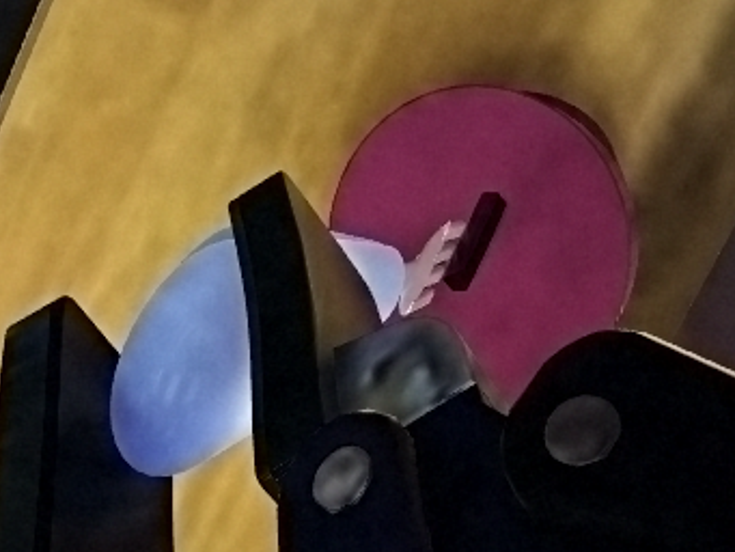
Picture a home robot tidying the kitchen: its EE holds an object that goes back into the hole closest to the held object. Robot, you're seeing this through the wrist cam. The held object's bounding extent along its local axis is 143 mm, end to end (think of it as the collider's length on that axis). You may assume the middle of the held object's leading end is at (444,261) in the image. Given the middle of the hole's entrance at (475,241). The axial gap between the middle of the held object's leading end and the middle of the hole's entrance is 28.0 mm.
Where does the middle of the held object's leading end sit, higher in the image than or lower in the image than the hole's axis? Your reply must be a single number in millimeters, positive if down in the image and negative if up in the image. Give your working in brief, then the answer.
Leading end at (444,261), hole at (475,241)
Gap along the axis ≈ 28.0 mm
Pushed straight in, it lands at (468,254)
Its miss has a component of 13.6 px down in the image
Scale that way ≈ 4.74 px/mm
Offset = 13.6 / 4.74 = 2.9 mm
Answer: 2.9
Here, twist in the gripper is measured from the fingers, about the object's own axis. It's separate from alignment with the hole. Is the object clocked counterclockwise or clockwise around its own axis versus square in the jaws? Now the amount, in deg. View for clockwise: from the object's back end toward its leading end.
33° counterclockwise
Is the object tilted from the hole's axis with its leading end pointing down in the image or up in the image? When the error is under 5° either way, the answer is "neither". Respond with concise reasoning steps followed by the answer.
Leading end at (444,261)
50 mm back along its center line: (385,284)
If it were straight, that would be at (386,278)
The difference has a component of 5.6 px down in the image
At about 6.48 px/mm, that's 5.6 / 6.48 = 0.9 mm
Its back end leans asin(0.9 / 50) = 1° that way, so its leading end points up in the image
Answer: neither
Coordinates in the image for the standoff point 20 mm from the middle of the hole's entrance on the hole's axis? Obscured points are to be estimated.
(459,244)
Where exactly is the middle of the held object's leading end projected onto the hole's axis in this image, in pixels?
(451,246)
